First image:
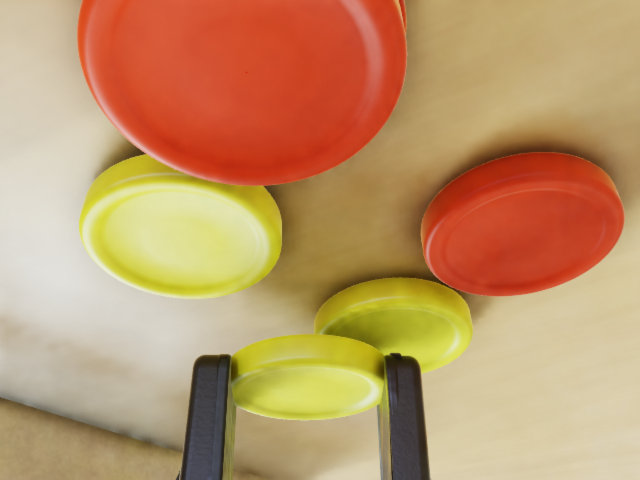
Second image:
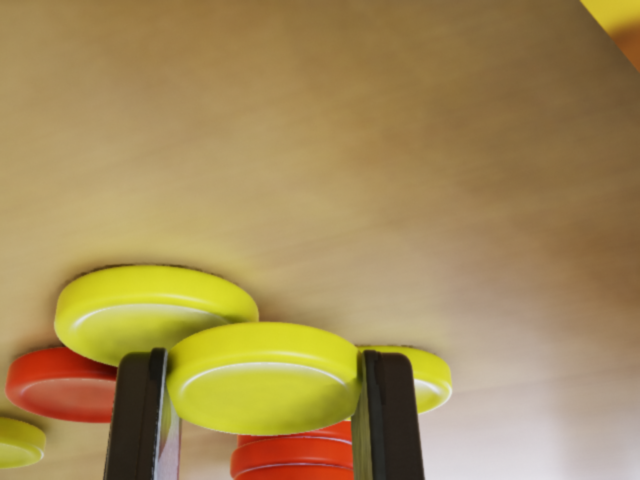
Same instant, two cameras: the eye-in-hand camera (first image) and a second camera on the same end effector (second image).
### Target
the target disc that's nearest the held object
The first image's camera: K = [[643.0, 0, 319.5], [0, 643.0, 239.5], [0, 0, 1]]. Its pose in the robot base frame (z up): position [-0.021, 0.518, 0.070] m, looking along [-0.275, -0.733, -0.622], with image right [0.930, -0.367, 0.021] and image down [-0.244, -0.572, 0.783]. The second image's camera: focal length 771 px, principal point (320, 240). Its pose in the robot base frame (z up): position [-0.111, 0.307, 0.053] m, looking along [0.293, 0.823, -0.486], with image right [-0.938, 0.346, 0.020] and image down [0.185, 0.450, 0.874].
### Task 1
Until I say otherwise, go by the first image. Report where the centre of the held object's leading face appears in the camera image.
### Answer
(307, 367)
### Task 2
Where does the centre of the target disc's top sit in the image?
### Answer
(393, 344)
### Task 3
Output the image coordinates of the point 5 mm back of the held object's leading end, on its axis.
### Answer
(308, 391)
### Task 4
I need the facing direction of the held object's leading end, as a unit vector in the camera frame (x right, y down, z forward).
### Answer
[-0.02, -0.83, 0.55]
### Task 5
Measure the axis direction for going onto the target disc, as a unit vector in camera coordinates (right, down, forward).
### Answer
[-0.02, -0.78, 0.62]
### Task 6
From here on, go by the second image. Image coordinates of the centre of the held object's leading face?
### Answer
(265, 366)
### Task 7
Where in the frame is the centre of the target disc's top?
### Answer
(157, 340)
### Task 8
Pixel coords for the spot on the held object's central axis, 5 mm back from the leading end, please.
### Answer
(265, 396)
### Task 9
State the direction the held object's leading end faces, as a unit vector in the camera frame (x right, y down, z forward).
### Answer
[-0.02, -0.83, 0.56]
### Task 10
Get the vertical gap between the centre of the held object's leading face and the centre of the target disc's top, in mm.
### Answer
4.7
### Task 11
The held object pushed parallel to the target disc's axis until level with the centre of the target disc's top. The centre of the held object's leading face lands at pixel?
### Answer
(266, 339)
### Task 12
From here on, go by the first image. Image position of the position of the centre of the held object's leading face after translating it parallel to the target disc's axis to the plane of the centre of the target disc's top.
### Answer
(307, 345)
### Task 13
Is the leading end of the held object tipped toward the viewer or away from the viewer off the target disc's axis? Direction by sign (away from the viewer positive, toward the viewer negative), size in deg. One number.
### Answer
-5
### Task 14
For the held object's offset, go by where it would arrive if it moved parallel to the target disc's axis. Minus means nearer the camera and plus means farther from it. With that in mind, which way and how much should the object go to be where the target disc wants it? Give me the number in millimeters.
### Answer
+1.1 mm
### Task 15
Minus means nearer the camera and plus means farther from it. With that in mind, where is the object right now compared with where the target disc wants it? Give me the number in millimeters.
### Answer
-1.1 mm
